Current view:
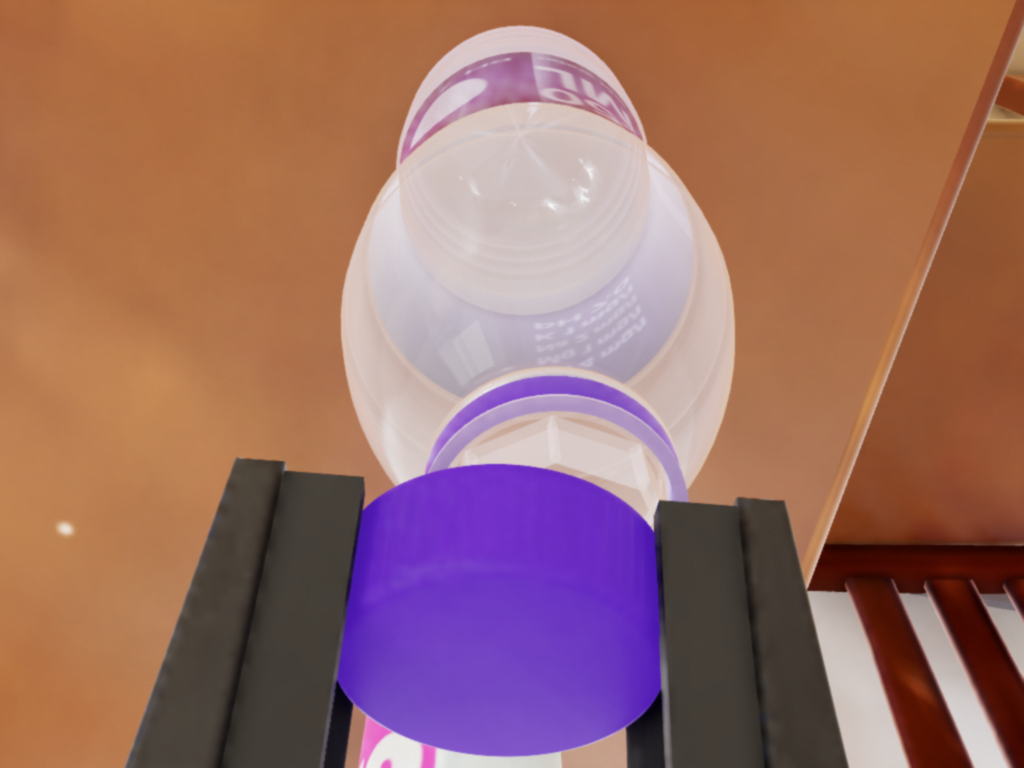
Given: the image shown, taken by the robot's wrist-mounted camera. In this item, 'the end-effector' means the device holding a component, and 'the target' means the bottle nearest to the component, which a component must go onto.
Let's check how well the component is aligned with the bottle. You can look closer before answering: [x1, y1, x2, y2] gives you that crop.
[230, 198, 800, 768]
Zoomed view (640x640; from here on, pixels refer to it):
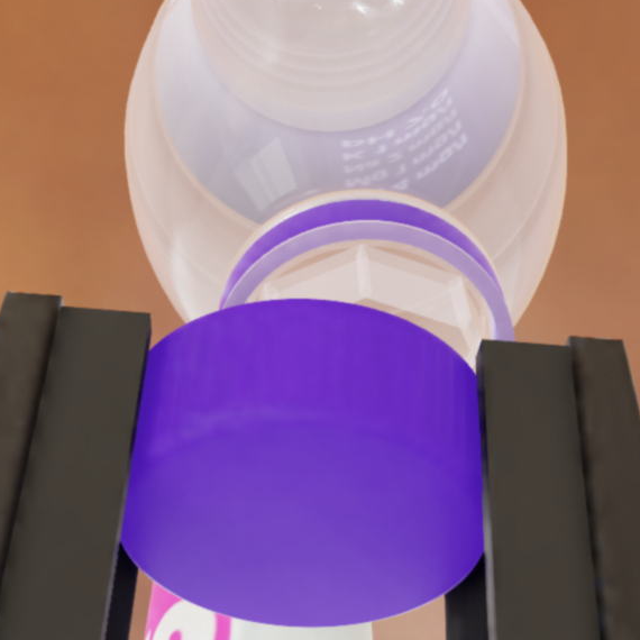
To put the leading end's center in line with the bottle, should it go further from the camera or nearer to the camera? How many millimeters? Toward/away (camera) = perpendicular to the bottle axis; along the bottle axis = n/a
Further, 3.7 mm
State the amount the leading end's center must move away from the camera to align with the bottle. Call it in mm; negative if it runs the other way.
3.7
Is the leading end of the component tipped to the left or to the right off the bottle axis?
Right
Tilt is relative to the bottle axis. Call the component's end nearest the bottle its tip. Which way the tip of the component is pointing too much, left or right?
It points too much to the right.
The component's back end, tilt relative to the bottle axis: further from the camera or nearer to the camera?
Further
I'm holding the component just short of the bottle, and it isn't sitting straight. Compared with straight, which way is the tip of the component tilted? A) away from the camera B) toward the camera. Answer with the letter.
B
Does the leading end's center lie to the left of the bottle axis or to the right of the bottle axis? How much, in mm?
Left, 5.9 mm
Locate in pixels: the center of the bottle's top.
(368, 409)
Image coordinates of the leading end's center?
(306, 422)
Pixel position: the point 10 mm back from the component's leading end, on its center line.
(301, 517)
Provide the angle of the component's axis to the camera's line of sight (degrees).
52 deg
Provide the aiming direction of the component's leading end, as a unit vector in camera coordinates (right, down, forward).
[0.03, -0.67, 0.74]
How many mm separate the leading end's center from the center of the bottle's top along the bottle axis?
6.9 mm
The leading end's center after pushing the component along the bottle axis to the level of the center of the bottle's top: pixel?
(305, 380)
